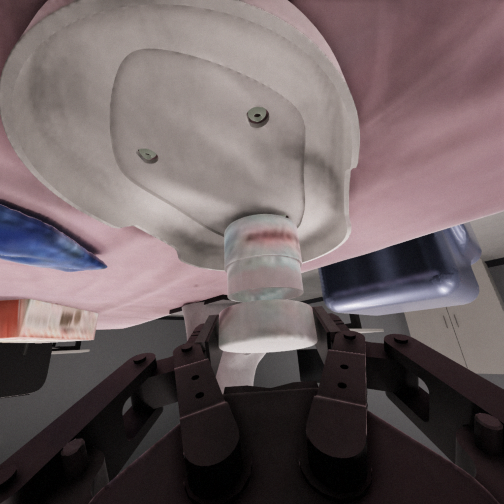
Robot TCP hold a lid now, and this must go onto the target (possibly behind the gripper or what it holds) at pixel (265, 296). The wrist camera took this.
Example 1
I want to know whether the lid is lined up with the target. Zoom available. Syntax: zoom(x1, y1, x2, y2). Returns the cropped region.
zoom(200, 250, 340, 390)
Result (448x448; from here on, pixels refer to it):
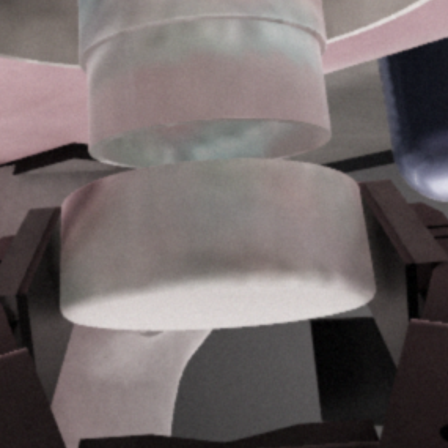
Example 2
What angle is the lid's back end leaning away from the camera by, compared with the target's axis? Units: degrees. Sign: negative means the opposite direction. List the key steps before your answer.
If it were straight, the lid would be seen about 83° from end-on
It's seen about 76° from end-on
Its back end leans 83 - 76 = 7° towards the camera, so its leading end points away from the camera
Final answer: -7
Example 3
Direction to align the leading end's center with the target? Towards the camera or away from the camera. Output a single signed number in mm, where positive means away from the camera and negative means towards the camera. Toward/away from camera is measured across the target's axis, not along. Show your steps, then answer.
Leading end at (209, 203), target at (209, 148)
Gap along the axis ≈ 9.6 mm
Pushed straight on, it lands at (205, 152)
Its miss has a component of 4.2 px away from the camera
Scale that way ≈ 0.99 px/mm
Offset = 4.2 / 0.99 = 4.2 mm
Final answer: -4.2
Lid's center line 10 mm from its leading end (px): (213, 258)
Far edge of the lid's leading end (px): (212, 235)
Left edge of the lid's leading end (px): (64, 213)
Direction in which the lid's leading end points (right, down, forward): [-0.05, -0.88, 0.48]
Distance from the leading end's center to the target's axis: 4.3 mm
